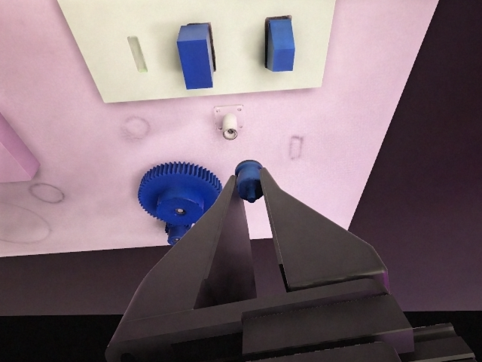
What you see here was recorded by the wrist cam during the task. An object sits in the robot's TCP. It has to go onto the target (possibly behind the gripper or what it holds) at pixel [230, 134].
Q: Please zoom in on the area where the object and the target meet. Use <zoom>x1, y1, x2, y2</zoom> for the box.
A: <zoom>170, 110, 320, 260</zoom>
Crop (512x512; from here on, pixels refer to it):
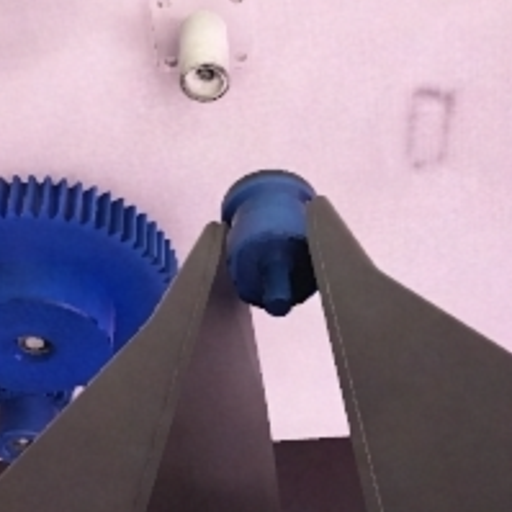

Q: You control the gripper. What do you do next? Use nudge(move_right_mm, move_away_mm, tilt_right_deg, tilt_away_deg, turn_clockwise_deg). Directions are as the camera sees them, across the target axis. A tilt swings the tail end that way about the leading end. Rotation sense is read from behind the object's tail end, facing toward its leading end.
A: nudge(-8.8, 0.7, 1, 11, 0)
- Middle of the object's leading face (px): (270, 209)
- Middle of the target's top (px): (204, 83)
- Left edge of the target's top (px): (179, 85)
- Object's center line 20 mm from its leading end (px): (278, 297)
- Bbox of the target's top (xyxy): [179, 62, 230, 103]
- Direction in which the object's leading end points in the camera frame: [-0.02, -0.58, 0.81]
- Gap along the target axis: 31.1 mm
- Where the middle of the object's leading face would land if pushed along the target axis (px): (257, 76)
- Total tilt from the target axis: 11 degrees
